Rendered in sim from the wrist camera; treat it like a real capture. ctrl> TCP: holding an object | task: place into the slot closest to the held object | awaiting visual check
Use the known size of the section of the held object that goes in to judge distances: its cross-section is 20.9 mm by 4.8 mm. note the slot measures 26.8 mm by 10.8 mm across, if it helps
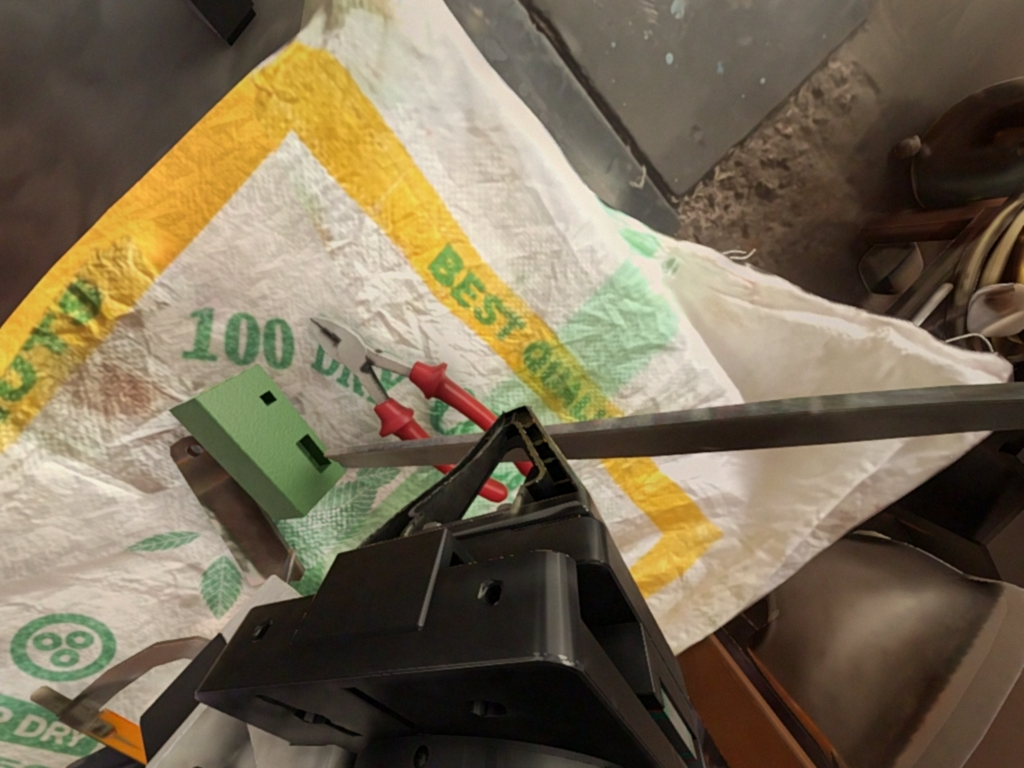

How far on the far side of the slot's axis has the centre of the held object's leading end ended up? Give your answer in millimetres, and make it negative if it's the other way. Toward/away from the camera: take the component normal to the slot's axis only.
0

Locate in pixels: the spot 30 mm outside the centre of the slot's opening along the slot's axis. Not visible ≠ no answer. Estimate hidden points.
(343,446)

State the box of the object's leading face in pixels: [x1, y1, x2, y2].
[323, 449, 354, 469]

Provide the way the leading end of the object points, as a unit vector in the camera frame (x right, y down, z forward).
[-0.83, 0.16, 0.54]

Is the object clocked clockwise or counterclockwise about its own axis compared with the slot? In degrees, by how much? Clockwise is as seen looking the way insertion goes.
Counterclockwise, 25°

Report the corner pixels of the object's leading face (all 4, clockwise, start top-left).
(326,449), (354,462), (351,469), (323,456)

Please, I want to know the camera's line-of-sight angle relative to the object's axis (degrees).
31°

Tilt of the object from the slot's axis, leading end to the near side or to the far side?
Far side

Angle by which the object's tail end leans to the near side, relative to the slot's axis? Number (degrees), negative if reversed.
+6

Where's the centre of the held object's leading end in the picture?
(339,459)

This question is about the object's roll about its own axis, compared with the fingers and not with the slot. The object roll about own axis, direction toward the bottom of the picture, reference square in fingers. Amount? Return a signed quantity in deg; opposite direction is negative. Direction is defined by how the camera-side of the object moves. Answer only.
+19

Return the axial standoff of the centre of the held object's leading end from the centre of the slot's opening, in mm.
25 mm

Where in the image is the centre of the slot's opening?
(314,453)

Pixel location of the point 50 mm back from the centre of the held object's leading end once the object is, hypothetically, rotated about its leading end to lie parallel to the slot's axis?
(396,447)

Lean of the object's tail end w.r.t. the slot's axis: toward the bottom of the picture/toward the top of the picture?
Down

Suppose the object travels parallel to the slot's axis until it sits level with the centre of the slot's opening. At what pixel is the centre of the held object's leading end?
(315,464)
